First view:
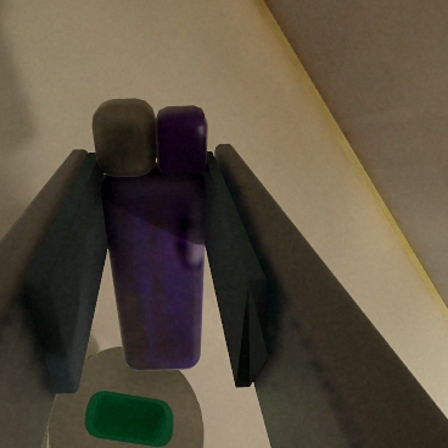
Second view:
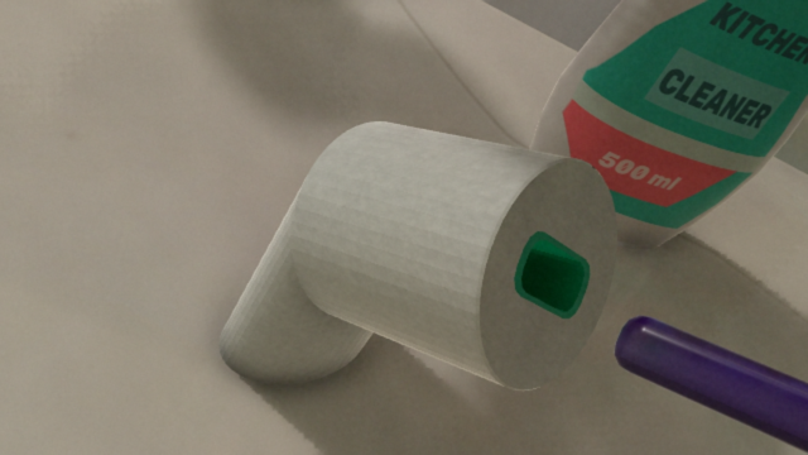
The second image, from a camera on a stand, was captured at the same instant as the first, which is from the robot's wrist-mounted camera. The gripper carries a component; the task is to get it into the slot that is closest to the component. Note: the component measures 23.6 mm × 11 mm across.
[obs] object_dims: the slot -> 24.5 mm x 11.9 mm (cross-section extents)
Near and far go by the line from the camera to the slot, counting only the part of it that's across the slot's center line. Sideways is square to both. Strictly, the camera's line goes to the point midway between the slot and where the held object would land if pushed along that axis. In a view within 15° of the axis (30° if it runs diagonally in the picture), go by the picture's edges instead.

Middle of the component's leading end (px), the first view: [162, 359]
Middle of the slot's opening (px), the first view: [130, 417]
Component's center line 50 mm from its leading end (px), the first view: [155, 228]
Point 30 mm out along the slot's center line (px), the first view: [148, 370]
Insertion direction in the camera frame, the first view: [-0.22, 0.80, 0.56]
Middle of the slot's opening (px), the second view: [554, 276]
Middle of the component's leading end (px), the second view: [625, 338]
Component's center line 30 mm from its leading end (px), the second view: [781, 406]
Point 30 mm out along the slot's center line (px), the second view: [682, 315]
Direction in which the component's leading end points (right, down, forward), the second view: [-0.82, -0.35, 0.45]
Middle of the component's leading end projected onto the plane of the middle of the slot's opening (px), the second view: [528, 306]
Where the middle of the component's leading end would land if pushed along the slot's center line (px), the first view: [147, 394]
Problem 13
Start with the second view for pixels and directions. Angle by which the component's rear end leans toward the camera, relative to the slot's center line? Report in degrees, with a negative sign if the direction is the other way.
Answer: -15
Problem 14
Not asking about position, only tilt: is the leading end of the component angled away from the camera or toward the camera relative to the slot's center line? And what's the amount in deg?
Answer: Toward, 15 deg
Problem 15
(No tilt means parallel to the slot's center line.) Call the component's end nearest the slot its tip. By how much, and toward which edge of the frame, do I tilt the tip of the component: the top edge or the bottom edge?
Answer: 6° toward the bottom edge
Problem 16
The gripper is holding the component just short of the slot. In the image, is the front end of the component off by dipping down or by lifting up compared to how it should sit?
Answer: up
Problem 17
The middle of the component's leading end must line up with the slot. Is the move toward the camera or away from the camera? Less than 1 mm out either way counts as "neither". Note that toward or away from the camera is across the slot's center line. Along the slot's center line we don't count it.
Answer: Away
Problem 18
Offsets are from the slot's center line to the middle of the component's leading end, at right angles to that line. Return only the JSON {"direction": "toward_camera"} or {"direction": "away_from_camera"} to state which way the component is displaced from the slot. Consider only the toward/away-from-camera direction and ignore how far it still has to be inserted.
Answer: {"direction": "toward_camera"}
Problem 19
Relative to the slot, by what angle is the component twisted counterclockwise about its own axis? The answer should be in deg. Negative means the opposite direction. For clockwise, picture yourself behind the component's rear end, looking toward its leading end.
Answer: 3
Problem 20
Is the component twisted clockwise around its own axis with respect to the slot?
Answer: No
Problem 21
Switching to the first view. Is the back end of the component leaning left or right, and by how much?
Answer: Left, 16°
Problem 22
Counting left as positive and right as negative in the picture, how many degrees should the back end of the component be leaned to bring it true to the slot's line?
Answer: -16°
